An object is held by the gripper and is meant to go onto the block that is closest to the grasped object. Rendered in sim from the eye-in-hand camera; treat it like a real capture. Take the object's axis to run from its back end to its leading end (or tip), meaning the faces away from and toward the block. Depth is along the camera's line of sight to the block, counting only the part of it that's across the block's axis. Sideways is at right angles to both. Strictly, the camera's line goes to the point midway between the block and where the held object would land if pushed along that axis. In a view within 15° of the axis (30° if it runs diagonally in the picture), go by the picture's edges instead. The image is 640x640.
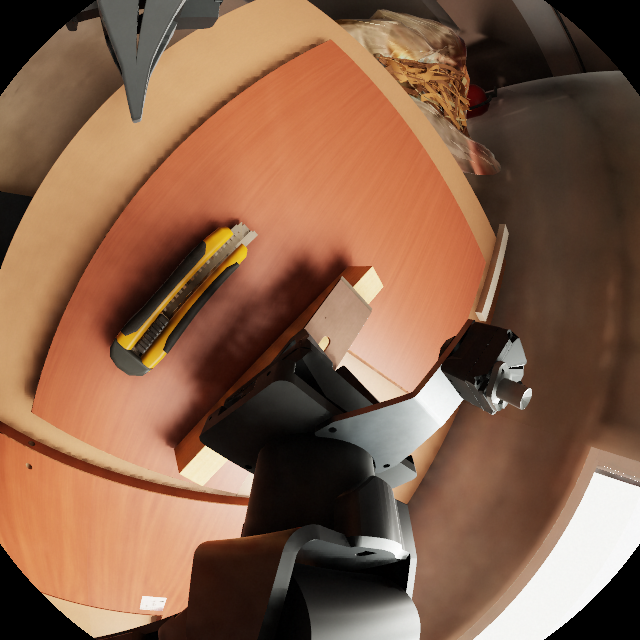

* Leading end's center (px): (305, 368)
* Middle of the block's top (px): (289, 375)
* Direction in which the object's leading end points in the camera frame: [-0.49, 0.09, 0.86]
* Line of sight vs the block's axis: 34 deg
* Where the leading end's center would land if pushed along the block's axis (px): (292, 361)
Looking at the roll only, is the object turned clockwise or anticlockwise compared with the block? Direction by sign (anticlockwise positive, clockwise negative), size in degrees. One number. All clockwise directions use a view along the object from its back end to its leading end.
4
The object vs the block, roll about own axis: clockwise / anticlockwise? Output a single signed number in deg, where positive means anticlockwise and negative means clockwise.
4
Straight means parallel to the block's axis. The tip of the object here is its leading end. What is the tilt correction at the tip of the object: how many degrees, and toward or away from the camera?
11° toward the camera
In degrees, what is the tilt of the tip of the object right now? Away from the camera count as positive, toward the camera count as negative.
+11°
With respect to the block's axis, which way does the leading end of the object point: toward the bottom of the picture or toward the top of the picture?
Down
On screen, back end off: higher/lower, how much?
Higher, 9°
